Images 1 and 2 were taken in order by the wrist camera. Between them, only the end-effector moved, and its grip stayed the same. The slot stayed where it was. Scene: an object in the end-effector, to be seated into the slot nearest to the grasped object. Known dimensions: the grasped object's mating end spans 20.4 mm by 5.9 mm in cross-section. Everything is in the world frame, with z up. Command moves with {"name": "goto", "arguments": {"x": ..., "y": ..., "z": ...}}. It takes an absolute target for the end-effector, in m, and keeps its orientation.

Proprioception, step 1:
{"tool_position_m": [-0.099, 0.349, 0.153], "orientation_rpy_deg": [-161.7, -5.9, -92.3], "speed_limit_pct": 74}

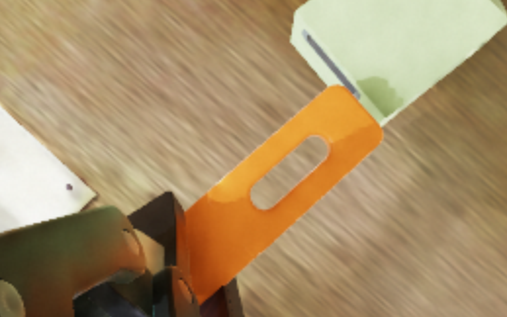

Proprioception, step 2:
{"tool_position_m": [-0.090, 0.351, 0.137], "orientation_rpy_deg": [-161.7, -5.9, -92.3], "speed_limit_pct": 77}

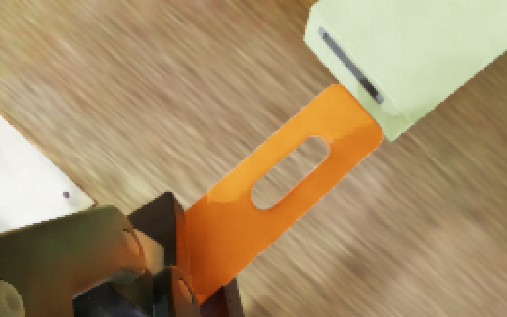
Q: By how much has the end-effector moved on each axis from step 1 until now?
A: [0.009, 0.002, -0.016]
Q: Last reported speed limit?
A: 77%
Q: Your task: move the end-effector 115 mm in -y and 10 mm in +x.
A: {"name": "goto", "arguments": {"x": -0.080, "y": 0.236, "z": 0.137}}
